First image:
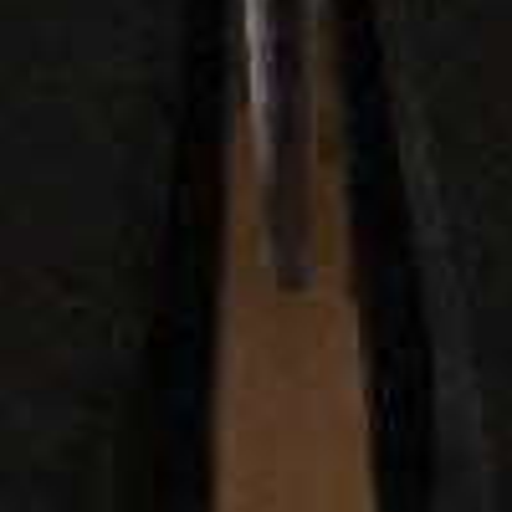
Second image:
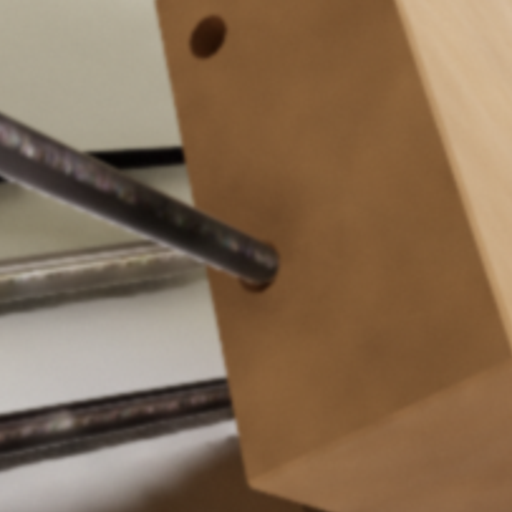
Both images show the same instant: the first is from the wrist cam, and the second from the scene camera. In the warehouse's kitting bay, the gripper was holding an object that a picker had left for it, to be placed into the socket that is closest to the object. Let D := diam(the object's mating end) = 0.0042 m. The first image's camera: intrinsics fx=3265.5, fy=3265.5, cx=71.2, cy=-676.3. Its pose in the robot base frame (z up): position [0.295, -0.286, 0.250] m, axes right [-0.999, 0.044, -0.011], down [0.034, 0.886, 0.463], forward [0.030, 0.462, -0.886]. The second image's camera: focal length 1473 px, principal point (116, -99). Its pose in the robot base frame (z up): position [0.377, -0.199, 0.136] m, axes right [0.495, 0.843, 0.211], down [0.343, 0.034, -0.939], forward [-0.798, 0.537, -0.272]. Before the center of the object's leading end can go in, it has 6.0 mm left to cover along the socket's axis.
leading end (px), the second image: (270, 268)
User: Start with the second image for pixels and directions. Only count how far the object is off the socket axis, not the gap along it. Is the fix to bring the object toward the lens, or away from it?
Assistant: Away from the lens, 6.8 mm.
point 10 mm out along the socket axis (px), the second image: (192, 236)
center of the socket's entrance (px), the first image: (374, 278)
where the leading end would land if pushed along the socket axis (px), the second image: (309, 286)
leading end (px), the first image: (289, 276)
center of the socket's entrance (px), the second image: (258, 266)
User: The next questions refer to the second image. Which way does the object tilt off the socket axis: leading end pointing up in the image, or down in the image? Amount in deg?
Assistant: 0.0°
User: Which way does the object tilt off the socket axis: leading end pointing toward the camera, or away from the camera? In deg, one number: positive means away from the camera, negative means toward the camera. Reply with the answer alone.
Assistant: 1.1
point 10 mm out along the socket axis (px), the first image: (379, 226)
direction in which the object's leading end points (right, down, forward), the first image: [0.06, 0.60, 0.80]
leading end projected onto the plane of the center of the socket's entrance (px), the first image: (289, 306)
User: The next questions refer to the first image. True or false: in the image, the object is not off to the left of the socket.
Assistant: False
